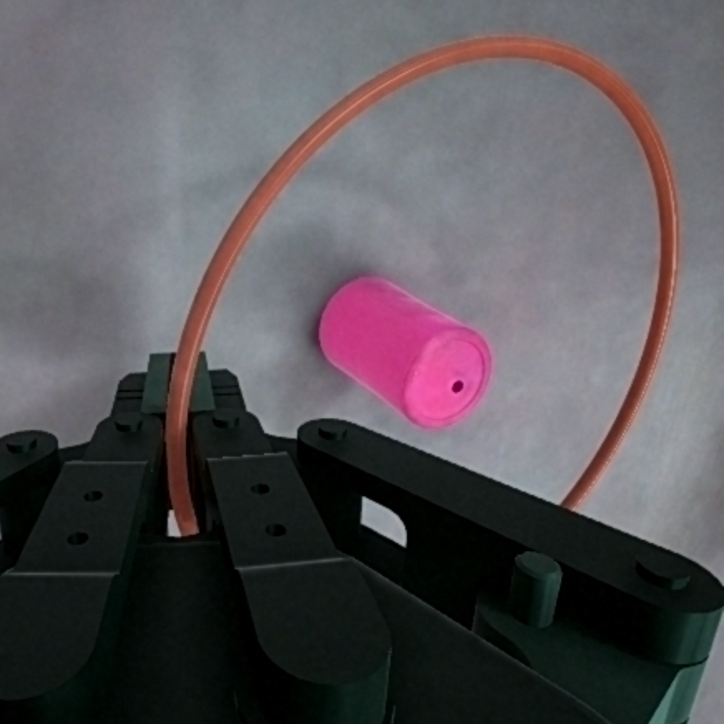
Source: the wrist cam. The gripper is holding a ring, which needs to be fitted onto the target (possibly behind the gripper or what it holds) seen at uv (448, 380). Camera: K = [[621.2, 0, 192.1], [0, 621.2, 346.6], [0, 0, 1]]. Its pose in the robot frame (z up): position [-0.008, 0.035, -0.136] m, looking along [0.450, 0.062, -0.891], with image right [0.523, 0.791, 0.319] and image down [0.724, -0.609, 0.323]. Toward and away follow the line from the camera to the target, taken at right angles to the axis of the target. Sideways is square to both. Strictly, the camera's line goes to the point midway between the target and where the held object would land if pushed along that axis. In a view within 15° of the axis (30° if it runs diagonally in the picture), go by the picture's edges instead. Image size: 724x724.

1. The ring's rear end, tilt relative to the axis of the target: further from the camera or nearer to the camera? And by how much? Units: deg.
5° further
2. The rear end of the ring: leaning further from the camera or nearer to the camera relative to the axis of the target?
Further
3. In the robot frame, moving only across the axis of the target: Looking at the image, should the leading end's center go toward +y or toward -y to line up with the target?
+y
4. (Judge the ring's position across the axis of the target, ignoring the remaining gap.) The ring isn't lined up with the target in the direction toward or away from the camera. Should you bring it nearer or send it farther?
Farther
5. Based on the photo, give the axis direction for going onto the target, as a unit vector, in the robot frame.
[0.00, 0.00, -1.00]
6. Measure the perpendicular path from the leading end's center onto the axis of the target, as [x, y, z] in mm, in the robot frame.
[7.4, 3.4, 0.0]
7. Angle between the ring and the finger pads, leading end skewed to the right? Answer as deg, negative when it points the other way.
-22
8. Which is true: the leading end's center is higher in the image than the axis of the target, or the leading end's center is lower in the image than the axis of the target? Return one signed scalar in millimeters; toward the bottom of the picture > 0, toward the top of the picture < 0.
0
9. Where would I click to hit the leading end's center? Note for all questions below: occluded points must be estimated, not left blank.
(452, 381)
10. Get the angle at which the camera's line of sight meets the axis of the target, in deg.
47
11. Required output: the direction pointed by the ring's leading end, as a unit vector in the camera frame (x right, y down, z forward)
[-0.40, -0.33, 0.86]
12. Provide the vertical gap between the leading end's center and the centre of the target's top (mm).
9
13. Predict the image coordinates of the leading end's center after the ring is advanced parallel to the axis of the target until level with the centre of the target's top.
(428, 368)
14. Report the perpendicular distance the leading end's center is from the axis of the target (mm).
8
